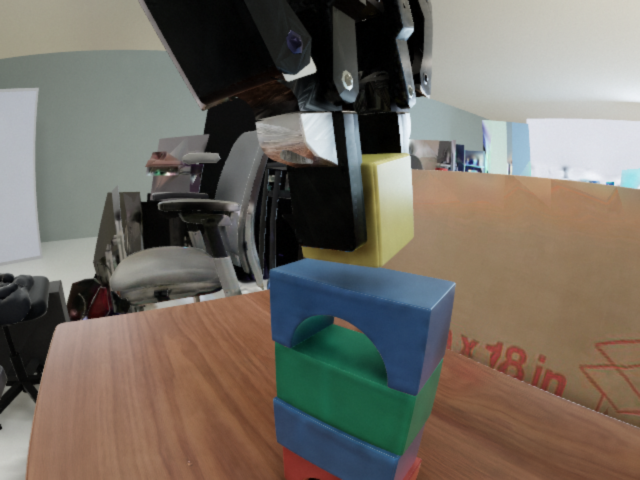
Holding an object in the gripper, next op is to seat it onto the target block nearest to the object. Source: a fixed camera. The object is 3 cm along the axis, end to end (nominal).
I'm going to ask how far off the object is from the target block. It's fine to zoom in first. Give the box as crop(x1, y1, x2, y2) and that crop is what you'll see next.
crop(160, 80, 510, 430)
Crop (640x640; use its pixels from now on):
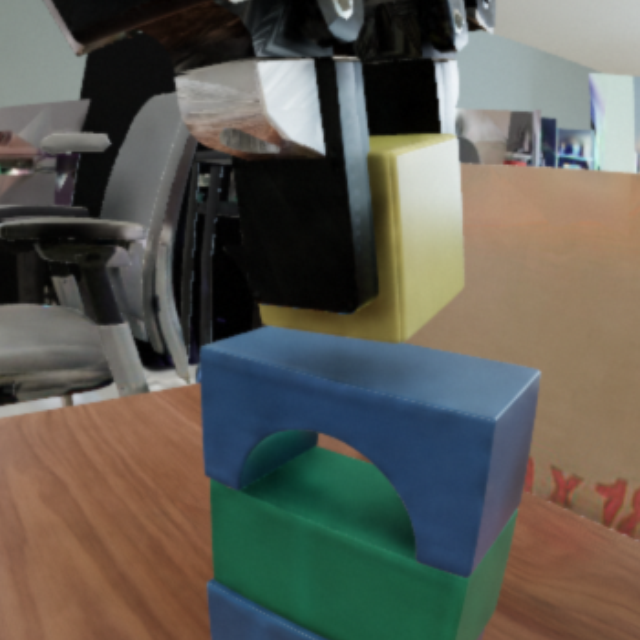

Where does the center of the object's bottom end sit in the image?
(366,307)

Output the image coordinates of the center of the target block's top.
(367,358)

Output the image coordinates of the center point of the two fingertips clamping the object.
(366,275)

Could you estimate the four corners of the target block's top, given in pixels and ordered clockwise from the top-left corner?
(196,345), (286,318), (542,367), (494,419)

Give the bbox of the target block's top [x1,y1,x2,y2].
[196, 318, 542, 419]

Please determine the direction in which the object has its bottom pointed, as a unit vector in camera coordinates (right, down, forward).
[0.12, 0.94, 0.31]

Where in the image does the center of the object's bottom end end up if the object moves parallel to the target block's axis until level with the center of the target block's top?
(364,357)

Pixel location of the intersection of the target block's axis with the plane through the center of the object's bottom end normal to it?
(369,307)

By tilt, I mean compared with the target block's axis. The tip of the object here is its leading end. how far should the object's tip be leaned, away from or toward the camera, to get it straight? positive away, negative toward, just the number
-8°

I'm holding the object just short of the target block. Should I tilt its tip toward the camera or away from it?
Toward the camera.

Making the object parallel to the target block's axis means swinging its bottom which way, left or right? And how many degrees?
left, 7 degrees

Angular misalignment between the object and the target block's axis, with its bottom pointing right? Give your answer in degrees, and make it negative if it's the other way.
+7

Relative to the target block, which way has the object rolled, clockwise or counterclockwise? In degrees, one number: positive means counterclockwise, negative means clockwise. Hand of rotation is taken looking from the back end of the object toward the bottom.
+1

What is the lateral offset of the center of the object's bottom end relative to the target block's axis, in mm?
0.6 mm
